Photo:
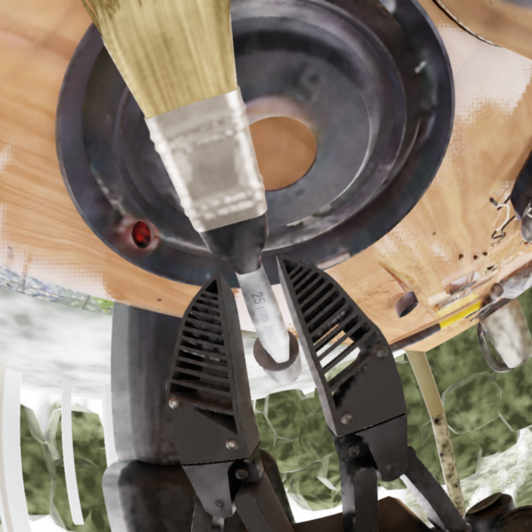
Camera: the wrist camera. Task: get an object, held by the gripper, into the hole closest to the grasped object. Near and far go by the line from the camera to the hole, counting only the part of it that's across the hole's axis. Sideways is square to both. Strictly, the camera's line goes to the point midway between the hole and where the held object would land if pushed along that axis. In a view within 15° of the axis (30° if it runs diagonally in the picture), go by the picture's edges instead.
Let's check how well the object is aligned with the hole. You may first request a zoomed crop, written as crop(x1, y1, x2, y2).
crop(230, 310, 330, 410)
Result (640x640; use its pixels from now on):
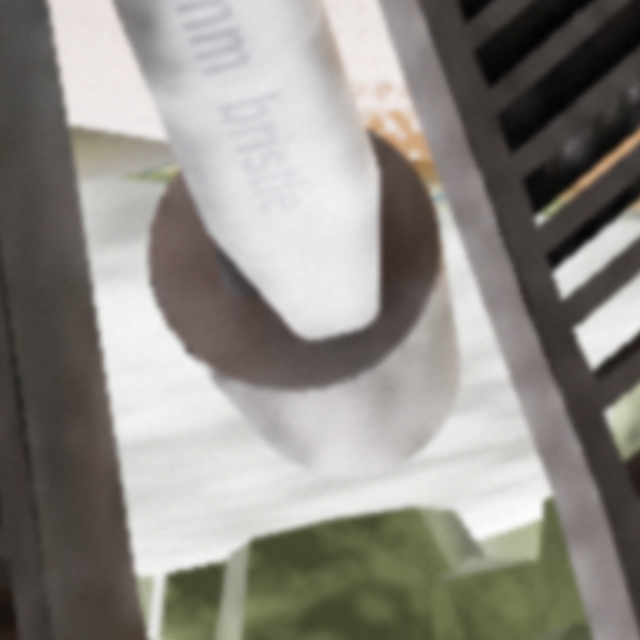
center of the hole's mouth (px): (292, 247)
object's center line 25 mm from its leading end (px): (297, 212)
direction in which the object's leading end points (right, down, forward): [0.17, 0.62, 0.76]
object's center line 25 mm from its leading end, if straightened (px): (303, 239)
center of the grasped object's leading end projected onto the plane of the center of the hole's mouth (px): (336, 313)

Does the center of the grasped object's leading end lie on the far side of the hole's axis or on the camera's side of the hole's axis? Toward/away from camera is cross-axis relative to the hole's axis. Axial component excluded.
camera's side

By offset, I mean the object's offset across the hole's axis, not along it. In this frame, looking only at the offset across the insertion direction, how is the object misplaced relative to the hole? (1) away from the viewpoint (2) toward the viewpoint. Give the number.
2

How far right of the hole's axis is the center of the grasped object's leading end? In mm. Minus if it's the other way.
1.3

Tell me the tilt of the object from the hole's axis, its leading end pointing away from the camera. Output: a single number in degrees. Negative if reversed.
-6

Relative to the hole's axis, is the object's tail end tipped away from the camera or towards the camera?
away
